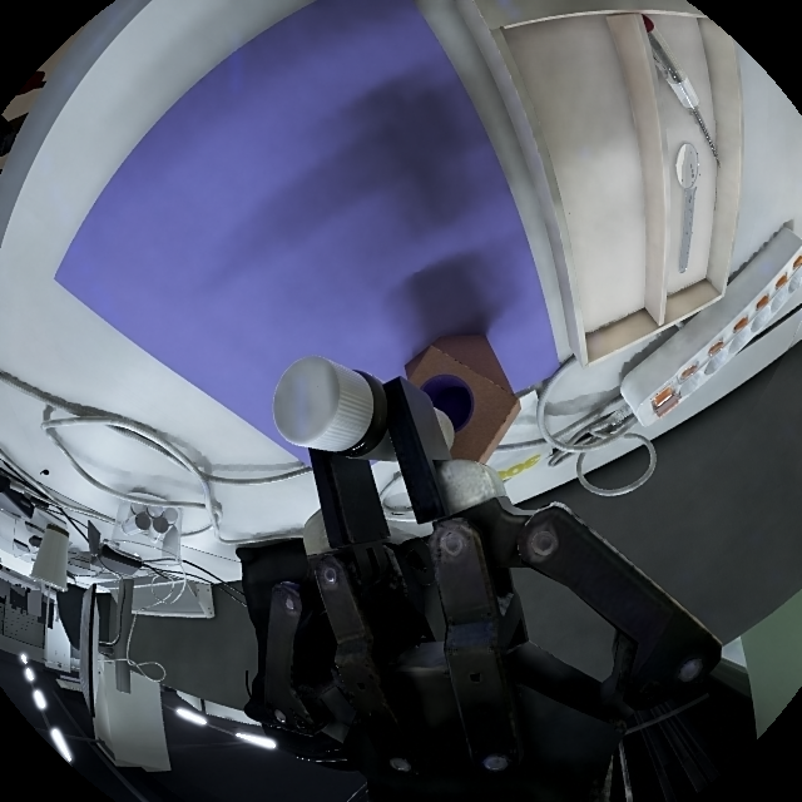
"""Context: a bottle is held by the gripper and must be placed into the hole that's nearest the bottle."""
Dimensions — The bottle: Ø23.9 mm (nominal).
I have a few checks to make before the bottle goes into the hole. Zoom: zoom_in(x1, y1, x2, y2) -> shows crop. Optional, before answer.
zoom_in(270, 310, 540, 580)
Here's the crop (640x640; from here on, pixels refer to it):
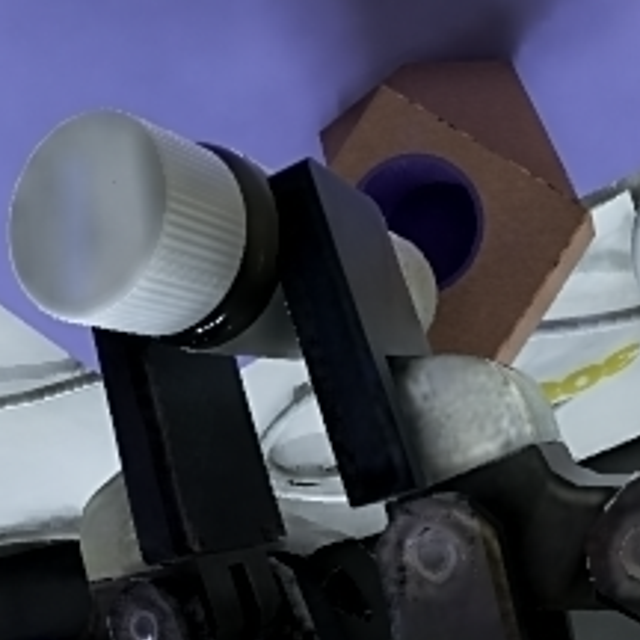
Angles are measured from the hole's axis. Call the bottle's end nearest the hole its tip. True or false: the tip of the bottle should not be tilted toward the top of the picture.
False
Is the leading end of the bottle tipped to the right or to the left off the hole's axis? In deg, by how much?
Right, 5°
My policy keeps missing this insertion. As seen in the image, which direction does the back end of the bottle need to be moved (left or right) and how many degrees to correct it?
Right, 5 degrees
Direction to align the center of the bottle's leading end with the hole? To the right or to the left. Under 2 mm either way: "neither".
neither
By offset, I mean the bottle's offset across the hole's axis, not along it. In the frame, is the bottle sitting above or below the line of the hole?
Below
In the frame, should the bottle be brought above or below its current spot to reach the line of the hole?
Above
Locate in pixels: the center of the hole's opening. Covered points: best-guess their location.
(412, 224)
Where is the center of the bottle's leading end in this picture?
(377, 300)
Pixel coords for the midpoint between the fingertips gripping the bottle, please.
(228, 234)
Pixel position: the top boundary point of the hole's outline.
(411, 160)
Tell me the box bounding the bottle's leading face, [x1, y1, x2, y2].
[318, 236, 439, 365]
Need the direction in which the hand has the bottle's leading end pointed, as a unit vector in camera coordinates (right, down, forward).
[0.44, 0.20, 0.88]
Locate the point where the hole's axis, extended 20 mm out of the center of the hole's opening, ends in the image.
(386, 212)
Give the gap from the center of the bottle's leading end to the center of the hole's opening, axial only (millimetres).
24.3 mm
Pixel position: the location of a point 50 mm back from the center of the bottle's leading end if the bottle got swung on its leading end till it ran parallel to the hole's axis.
(258, 288)
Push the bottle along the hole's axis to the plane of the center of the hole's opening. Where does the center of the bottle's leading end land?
(410, 303)
